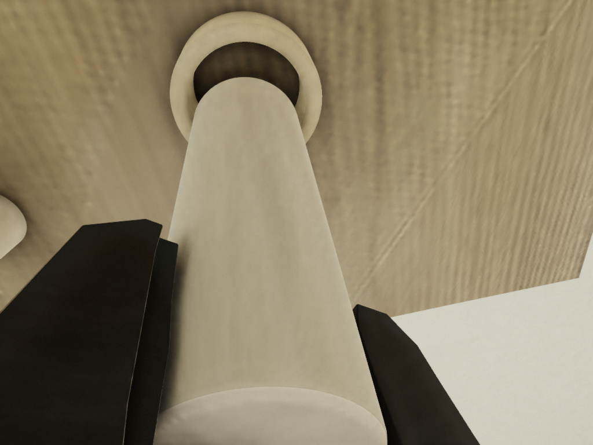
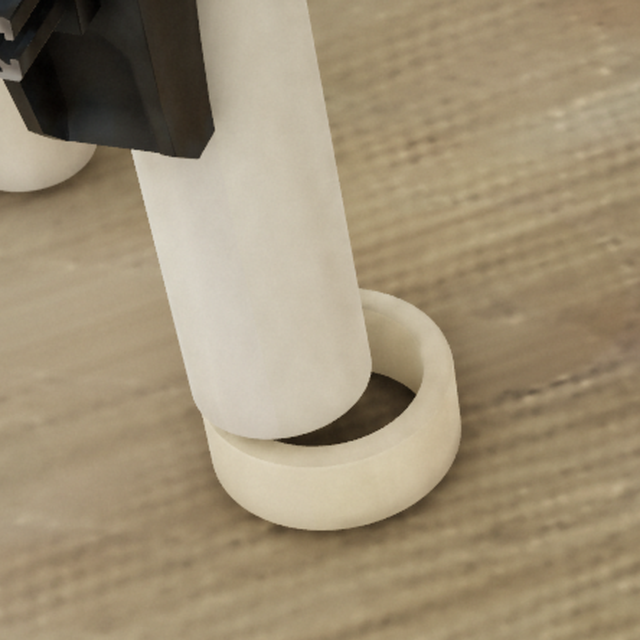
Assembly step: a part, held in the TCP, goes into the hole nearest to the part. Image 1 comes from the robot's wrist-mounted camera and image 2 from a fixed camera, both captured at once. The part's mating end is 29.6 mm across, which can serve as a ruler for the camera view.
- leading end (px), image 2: (281, 374)
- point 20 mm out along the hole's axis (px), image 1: (248, 134)
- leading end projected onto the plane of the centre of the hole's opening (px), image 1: (246, 128)
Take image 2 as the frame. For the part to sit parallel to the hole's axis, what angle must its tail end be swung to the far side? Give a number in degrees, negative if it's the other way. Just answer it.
-1
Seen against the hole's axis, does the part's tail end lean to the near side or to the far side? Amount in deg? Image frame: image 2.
1° to the far side
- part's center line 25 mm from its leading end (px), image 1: (246, 173)
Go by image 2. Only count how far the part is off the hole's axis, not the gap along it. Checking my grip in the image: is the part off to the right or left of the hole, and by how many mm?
Left, 6.9 mm
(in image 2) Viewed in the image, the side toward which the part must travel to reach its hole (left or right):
Right
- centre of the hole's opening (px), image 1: (247, 104)
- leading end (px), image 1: (246, 129)
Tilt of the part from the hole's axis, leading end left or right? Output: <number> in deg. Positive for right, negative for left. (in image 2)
1
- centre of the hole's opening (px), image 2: (324, 371)
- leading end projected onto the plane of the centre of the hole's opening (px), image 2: (281, 377)
